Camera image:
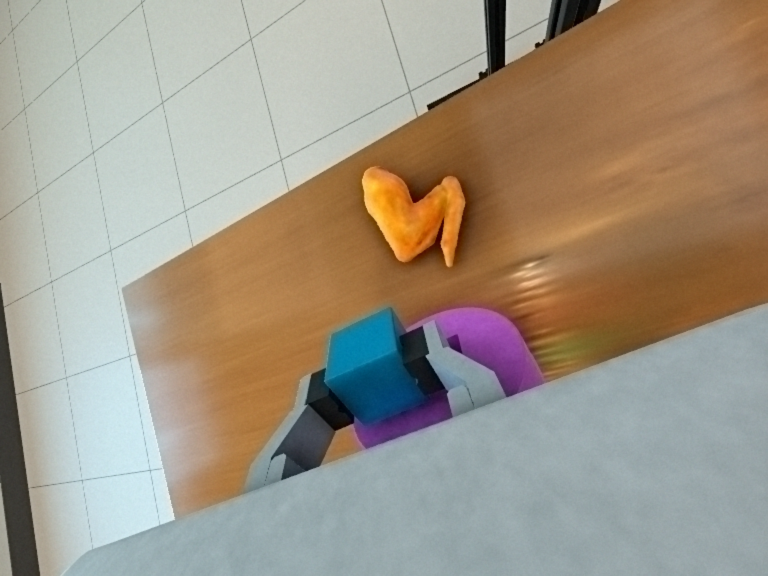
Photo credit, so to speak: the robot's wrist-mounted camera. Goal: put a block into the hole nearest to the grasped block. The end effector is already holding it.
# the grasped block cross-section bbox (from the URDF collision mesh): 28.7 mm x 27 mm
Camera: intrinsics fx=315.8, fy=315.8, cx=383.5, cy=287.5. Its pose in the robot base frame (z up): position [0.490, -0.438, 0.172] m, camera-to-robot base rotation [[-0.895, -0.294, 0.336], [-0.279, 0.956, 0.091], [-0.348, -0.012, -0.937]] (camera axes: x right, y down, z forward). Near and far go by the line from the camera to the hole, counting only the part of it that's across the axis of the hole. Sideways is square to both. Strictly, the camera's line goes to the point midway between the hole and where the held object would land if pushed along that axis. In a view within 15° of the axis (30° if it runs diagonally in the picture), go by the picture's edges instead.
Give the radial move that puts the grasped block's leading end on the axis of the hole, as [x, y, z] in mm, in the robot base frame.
[-7.3, -12.5, -6.0]
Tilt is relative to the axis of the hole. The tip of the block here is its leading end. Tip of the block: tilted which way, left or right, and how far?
3.2° to the left
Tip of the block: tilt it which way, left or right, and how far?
3.2° to the right
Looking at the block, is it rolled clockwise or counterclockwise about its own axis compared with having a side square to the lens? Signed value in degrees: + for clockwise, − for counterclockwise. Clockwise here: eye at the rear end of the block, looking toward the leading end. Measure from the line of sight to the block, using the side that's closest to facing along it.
+21.9
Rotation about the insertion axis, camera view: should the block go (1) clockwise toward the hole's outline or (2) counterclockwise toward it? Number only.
1
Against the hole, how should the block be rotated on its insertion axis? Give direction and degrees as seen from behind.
Clockwise 5.5°
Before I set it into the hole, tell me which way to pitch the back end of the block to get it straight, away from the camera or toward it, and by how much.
Away from the camera by 6.1°
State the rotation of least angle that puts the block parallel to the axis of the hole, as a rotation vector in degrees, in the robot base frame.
[1, 5, 5]
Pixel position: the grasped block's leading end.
(393, 387)
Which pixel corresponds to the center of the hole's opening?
(428, 370)
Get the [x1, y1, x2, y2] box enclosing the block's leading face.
[363, 352, 431, 428]
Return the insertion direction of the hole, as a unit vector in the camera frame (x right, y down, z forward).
[0.54, 0.75, 0.37]
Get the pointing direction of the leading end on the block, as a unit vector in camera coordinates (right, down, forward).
[0.46, 0.76, 0.46]
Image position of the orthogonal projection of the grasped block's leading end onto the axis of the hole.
(422, 363)
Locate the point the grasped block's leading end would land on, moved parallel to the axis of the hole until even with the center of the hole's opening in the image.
(400, 395)
